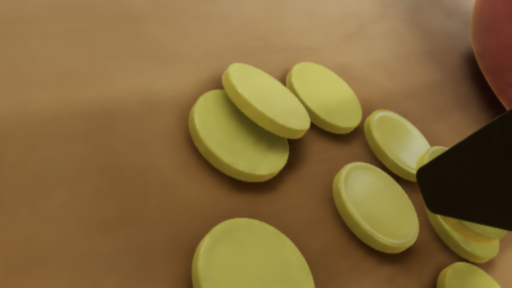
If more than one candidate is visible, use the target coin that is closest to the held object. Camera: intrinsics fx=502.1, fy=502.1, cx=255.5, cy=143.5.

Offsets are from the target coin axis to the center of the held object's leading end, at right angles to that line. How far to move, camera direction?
4.9 mm toward the camera.
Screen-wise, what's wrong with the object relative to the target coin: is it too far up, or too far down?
It's too far down on the screen.
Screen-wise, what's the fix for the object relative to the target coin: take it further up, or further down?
Take it further up on the screen.
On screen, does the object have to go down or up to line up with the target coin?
Up
